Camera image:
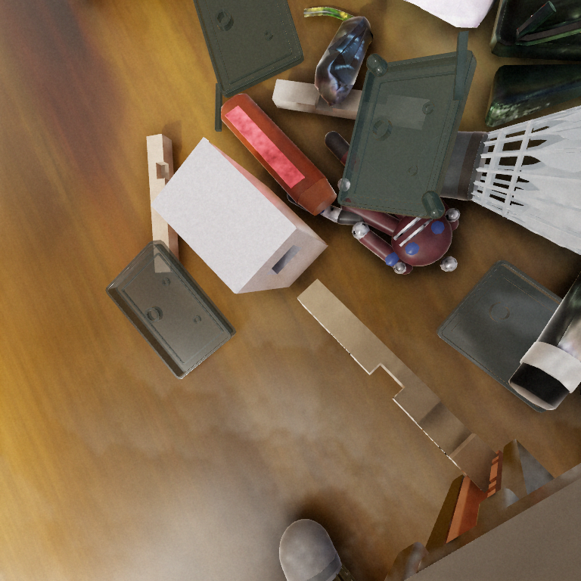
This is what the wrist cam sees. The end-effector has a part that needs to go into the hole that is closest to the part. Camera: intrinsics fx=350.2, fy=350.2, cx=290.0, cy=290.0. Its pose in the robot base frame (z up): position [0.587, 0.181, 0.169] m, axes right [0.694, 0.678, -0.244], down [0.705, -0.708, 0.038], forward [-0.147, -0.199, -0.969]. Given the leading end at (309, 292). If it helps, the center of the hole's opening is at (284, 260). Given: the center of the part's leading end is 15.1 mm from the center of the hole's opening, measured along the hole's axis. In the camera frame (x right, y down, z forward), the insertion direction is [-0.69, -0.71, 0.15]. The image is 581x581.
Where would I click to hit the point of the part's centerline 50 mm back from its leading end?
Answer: (425, 409)
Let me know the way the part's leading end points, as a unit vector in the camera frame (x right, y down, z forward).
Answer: [-0.65, -0.67, 0.36]
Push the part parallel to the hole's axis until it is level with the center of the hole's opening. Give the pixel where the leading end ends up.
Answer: (278, 261)
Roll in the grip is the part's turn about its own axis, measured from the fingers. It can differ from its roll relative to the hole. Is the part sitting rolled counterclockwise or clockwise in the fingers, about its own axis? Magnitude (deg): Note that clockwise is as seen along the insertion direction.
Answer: Clockwise, 25°
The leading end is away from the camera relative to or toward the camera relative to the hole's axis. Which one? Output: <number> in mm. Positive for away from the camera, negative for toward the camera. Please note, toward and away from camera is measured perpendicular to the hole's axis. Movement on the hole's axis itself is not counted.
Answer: -6.1
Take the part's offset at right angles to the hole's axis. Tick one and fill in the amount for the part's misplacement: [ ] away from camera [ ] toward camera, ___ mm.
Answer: Toward camera, 6.1 mm
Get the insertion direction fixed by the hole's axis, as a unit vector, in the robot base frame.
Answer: [-1.00, 0.00, 0.00]
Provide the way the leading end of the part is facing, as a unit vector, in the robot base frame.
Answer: [-0.98, -0.03, -0.22]
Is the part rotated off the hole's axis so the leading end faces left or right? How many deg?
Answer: 0°
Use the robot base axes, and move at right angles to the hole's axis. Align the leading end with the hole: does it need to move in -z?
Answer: Yes
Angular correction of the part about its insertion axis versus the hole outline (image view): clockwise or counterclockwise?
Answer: counterclockwise
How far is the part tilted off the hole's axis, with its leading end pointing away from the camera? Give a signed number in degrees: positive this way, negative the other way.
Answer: +13
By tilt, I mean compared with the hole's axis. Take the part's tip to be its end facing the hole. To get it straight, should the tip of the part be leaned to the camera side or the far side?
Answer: Lean it 13° to the camera side.
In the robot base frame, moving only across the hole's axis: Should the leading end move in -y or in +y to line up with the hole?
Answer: +y
